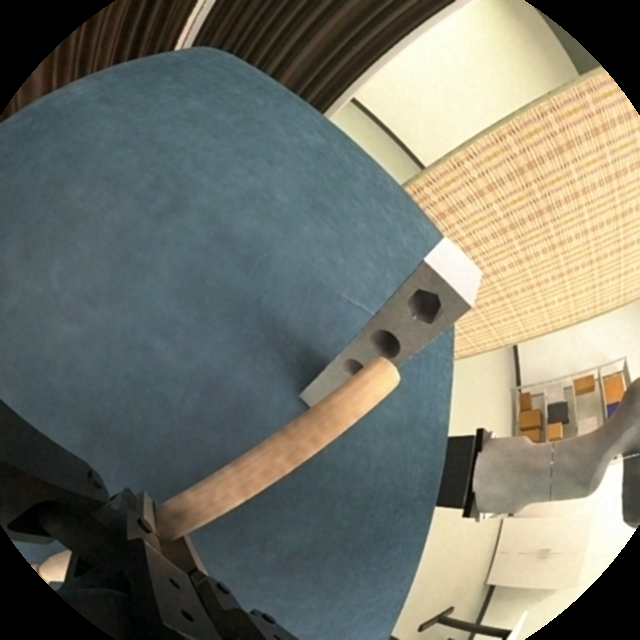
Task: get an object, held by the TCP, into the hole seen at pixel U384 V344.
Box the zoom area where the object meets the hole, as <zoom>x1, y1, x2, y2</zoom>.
<zoom>290, 280, 540, 530</zoom>
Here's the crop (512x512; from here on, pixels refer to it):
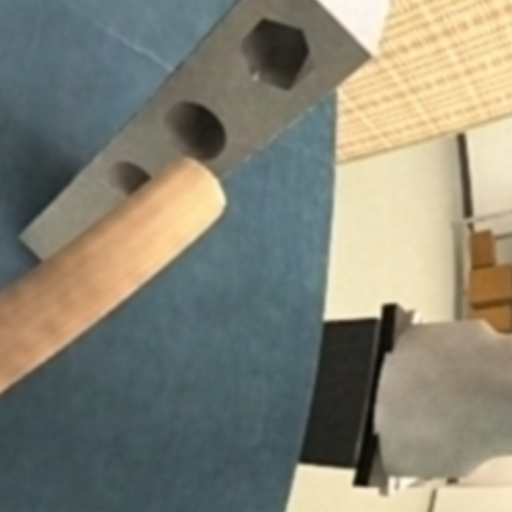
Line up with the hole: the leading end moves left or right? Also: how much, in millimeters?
left, 8.4 mm
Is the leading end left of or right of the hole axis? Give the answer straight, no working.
right
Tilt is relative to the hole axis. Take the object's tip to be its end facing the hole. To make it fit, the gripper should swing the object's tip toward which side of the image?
Left
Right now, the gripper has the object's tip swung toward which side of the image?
Right
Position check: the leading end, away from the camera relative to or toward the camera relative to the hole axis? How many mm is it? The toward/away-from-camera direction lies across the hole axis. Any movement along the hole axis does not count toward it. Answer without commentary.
toward, 9.9 mm
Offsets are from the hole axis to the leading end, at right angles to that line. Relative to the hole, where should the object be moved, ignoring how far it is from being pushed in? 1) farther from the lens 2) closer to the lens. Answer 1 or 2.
1
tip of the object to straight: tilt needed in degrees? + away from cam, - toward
+18°
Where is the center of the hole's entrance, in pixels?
(194, 131)
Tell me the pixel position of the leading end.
(203, 182)
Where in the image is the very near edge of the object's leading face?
(211, 169)
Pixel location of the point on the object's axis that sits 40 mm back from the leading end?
(46, 309)
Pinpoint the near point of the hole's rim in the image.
(209, 109)
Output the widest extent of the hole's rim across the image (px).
70 px
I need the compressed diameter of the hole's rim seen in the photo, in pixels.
51 px
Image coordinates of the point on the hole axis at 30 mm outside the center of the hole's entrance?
(131, 209)
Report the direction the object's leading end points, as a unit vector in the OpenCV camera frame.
[0.78, -0.52, 0.34]
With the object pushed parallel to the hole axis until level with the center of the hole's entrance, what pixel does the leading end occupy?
(240, 127)
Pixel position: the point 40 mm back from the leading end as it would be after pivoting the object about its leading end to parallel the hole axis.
(91, 329)
